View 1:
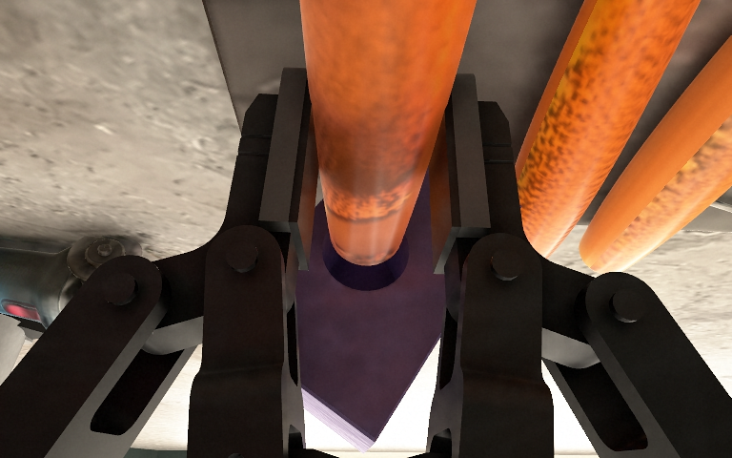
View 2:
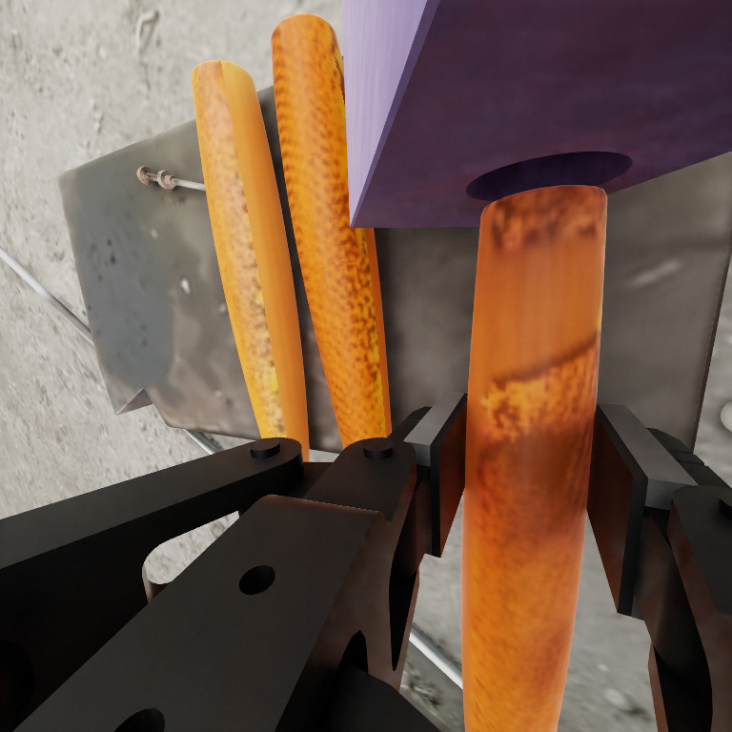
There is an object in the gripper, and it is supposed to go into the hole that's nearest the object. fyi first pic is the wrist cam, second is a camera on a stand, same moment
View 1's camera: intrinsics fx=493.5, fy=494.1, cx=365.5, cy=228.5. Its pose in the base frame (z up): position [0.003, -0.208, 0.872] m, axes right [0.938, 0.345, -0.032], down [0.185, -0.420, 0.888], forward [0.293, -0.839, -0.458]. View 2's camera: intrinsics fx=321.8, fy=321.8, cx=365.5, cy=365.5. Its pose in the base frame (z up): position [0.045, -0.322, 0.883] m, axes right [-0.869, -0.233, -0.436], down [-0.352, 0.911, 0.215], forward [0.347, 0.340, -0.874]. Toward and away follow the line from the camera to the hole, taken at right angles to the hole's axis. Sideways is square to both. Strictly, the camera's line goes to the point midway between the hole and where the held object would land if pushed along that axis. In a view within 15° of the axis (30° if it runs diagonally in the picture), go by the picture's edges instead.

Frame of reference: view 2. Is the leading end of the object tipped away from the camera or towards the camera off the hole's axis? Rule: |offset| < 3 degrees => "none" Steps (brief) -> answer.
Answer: Leading end at x=539, y=200
50 mm back along its center line: x=524, y=428
If it were straight, that would be at x=520, y=427
The difference has a component of 0.3 px towards the camera
At about 1.6 px/mm, that's 0.3 / 1.6 = 0.2 mm
Its rear end leans asin(0.2 / 50) = 0° that way
So: none
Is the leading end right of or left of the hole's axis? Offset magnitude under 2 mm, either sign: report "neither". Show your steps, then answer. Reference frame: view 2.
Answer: Leading end at x=539, y=200, hole at x=540, y=181
Gap along the axis ≈ 2.4 mm
Pushed straight in, it lands at x=540, y=187
Its miss has a component of 0.9 px right
Scale that way ≈ 5.8 px/mm
Offset = 0.9 / 5.8 = 0.2 mm
So: neither
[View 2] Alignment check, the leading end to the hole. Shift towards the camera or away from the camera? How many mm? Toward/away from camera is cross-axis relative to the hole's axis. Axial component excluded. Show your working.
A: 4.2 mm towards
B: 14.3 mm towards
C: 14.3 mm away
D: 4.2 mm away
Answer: View 2: leading end at x=539, y=200, hole at x=540, y=181
View 1: leading end at x=366, y=234, hole at x=365, y=249
Let g be the gap along the axis, d the offset away from view 2's camera, and s the offset to the right in view 2
s ≈ 0.2 mm
In view 2 it looks 3.3 mm out along the axis: 0.97 g + 0.25 d = 3.3
In view 1 it looks 4.7 mm out along the axis: 0.42 g + 0.9 d - 0.09 s = 4.7
Solving: g = 2.3 mm, d = 4.2 mm
So: A
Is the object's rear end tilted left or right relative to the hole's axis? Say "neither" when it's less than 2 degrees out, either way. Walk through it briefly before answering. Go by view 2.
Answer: Leading end at x=539, y=200
50 mm back along its center line: x=524, y=428
If it were straight, that would be at x=520, y=427
The difference has a component of 4.2 px right
At about 4.69 px/mm, that's 4.2 / 4.69 = 0.9 mm
Its rear end leans asin(0.9 / 50) = 1° that way, so its leading end points left
So: neither
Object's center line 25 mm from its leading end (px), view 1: x=369, y=193
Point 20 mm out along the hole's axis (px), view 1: x=369, y=219
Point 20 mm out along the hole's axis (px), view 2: x=531, y=288
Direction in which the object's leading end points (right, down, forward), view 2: [-0.04, -0.98, -0.21]
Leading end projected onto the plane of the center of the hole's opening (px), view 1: x=365, y=237
